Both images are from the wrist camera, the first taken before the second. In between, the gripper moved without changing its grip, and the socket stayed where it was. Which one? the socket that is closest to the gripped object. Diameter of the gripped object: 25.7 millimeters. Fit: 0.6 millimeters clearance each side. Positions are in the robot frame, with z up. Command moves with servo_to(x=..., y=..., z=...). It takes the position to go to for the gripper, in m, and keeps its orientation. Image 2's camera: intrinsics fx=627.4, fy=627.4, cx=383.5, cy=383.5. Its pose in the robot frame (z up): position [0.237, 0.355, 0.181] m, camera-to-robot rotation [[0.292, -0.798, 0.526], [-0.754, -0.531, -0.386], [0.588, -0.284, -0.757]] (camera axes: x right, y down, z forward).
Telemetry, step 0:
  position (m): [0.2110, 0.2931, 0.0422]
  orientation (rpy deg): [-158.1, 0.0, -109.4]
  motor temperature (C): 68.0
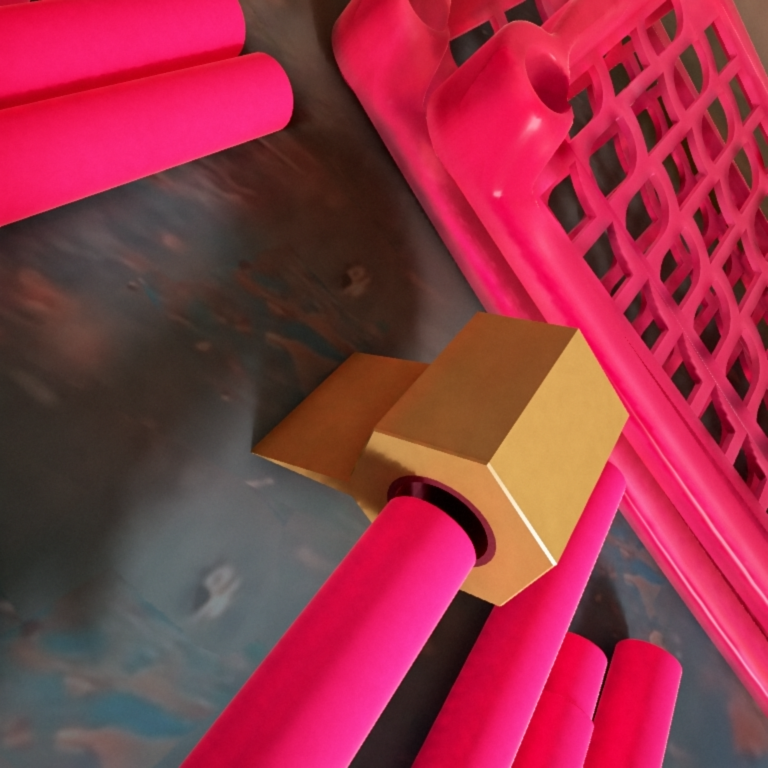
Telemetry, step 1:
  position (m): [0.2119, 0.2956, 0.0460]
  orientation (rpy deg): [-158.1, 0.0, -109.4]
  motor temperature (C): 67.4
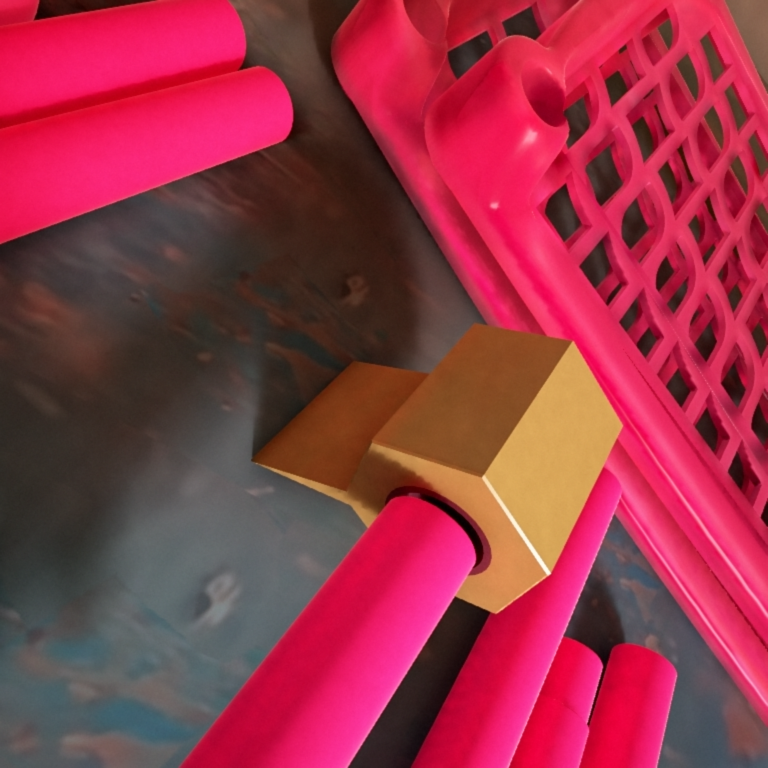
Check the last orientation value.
[-158.1, 0.0, -109.4]
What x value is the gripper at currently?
0.2119 m
